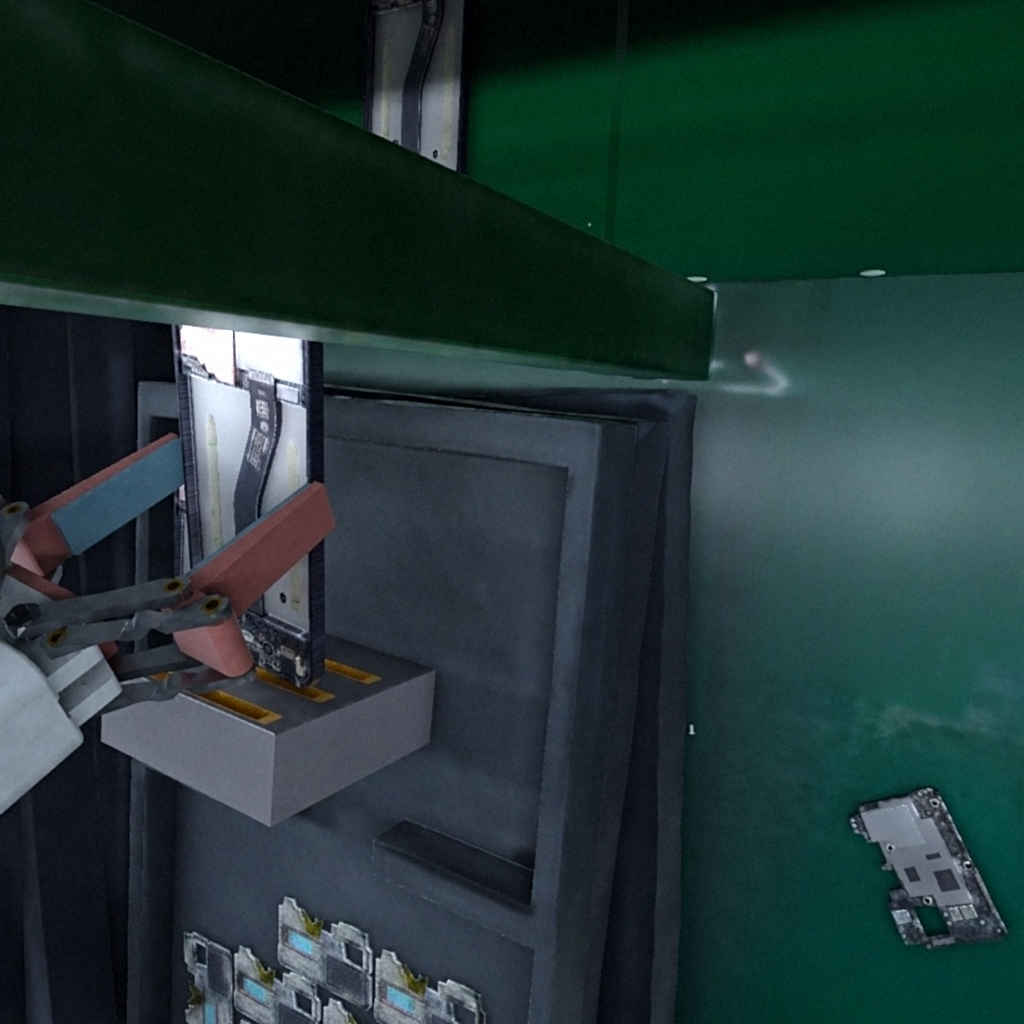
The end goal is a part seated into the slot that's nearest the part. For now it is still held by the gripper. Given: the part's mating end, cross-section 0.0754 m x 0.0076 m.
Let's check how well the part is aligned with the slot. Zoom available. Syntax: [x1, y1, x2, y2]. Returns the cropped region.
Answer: [50, 230, 590, 770]
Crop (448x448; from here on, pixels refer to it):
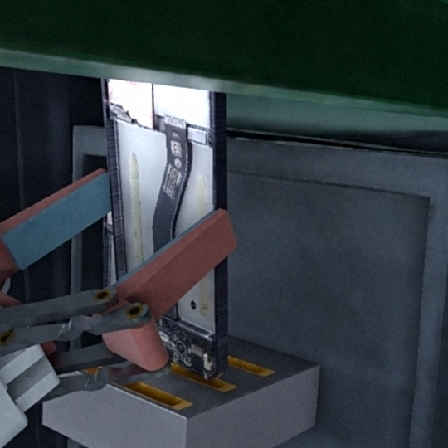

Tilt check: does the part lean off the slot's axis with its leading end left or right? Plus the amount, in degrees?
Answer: Right, 4°

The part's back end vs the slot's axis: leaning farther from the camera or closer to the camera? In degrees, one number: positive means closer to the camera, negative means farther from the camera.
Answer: 12

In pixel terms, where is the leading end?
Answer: (171, 357)

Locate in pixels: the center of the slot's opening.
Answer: (171, 367)

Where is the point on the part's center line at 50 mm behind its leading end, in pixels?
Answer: (168, 272)

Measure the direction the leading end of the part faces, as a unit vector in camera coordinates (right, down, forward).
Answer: [-0.08, 0.92, 0.38]

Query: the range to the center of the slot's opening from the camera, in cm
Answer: 39.0 cm

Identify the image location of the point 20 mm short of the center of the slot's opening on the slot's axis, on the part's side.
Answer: (173, 331)

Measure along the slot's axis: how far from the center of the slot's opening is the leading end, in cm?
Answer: 0.6 cm

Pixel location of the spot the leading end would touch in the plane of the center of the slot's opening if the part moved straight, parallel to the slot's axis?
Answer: (171, 367)

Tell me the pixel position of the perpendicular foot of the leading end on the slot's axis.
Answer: (171, 357)

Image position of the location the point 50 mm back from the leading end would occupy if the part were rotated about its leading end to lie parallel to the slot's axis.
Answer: (176, 265)
